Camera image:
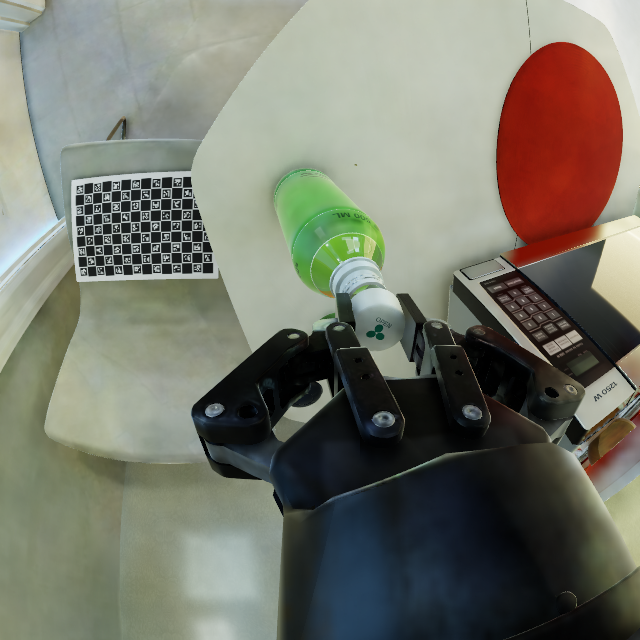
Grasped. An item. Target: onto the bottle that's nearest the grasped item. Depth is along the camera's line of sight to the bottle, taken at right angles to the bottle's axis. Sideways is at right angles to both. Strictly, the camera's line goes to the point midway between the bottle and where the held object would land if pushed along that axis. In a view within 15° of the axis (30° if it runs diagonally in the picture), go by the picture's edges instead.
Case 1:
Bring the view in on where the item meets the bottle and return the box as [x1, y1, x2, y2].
[300, 230, 410, 340]
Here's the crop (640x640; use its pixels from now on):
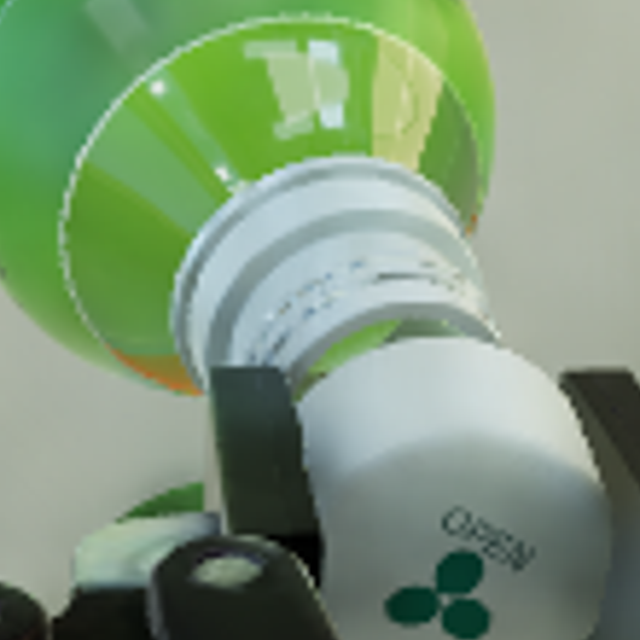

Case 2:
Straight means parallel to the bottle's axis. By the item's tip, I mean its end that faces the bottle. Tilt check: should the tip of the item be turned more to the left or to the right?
left

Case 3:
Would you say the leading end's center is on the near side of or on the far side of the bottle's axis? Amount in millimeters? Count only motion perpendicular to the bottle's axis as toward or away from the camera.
Far side, 4 mm

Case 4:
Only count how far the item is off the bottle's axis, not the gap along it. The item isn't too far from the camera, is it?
Yes, it is.

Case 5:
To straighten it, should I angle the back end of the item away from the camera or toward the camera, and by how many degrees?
Away from the camera, 11 degrees

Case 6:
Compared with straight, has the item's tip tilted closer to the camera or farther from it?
Farther from the camera.
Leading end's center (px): (426, 473)
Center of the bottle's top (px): (391, 411)
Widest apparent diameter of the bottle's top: 261 px
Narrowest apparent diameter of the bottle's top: 198 px
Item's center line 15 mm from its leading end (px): (450, 564)
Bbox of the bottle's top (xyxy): [268, 301, 512, 514]
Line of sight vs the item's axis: 33 deg
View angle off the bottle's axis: 41 deg
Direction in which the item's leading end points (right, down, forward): [0.00, -0.55, 0.83]
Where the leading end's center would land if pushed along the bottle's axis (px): (404, 435)
